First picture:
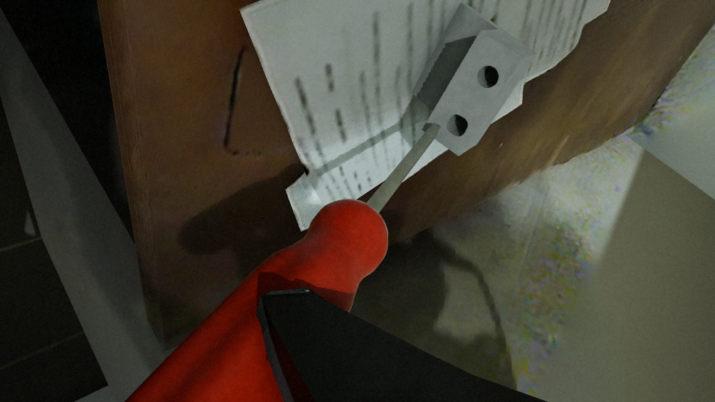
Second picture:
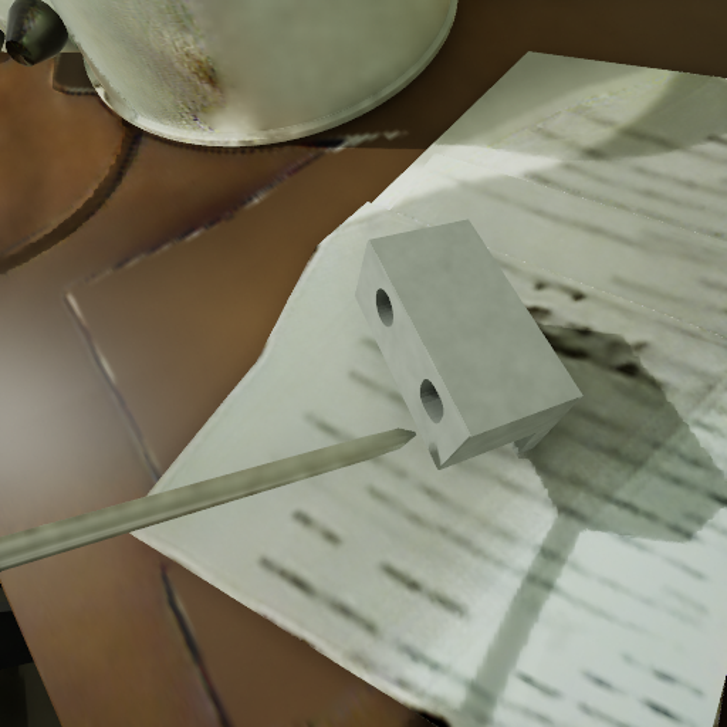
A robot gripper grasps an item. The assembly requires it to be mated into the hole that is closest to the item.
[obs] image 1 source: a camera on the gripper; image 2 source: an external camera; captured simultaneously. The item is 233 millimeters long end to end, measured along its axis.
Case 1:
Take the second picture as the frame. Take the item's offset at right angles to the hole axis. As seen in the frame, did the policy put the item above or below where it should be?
Below
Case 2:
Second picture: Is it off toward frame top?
No
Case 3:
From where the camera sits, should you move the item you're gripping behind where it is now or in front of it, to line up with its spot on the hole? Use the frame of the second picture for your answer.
In front
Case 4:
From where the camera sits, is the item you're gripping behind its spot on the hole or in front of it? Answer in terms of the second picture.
Behind
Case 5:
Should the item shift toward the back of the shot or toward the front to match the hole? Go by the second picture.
Toward the front
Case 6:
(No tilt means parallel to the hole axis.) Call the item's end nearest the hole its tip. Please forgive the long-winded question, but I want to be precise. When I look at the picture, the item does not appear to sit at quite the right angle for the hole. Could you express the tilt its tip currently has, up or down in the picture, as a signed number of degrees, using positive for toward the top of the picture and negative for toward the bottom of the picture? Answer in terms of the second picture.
-3°
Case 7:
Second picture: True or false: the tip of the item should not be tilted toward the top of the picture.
False
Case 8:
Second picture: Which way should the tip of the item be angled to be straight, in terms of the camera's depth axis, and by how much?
Toward the camera, 11°
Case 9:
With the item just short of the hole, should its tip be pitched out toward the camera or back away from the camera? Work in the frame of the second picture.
Out toward the camera
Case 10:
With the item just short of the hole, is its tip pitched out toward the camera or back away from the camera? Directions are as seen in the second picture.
Back away from the camera
